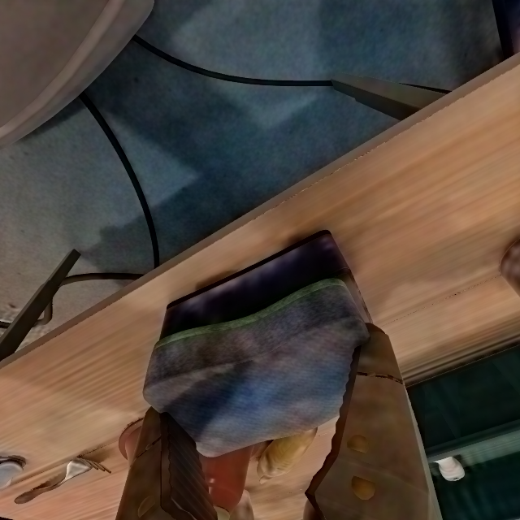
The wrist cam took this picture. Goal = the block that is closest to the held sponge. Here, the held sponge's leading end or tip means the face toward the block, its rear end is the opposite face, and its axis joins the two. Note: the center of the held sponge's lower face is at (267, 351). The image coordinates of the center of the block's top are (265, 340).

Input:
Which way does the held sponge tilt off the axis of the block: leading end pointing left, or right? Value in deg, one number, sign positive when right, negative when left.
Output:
1
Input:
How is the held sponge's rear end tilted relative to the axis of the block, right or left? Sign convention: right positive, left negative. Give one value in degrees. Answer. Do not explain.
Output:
-1
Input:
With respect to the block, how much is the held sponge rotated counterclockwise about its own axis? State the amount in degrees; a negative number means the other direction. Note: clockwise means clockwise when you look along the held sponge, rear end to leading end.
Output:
-6
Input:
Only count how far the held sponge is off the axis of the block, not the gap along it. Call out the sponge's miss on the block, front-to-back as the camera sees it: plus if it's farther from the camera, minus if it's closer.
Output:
+2.8 mm
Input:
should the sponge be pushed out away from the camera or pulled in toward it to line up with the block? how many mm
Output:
pulled in toward the camera, 2.8 mm
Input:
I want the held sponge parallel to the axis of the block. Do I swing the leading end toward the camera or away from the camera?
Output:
Toward
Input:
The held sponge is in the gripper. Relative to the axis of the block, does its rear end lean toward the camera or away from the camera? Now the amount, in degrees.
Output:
Toward, 5°
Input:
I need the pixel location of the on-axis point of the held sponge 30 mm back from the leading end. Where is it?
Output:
(272, 395)
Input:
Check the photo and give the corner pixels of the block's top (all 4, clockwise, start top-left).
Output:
(152, 352), (349, 266), (375, 328), (204, 394)
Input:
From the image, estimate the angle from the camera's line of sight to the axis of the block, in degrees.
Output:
51°
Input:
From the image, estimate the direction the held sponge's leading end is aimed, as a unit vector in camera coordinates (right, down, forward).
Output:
[-0.07, -0.51, 0.86]
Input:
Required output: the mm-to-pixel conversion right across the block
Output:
1.6
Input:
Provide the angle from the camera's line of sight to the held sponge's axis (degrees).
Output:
48°
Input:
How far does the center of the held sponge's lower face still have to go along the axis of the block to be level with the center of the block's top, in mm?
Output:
6.2 mm
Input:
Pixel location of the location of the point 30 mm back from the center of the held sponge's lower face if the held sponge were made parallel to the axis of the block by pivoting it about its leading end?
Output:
(273, 398)
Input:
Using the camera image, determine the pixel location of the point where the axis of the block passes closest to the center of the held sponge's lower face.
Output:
(267, 348)
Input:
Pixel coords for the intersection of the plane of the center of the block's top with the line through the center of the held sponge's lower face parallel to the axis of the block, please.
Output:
(266, 343)
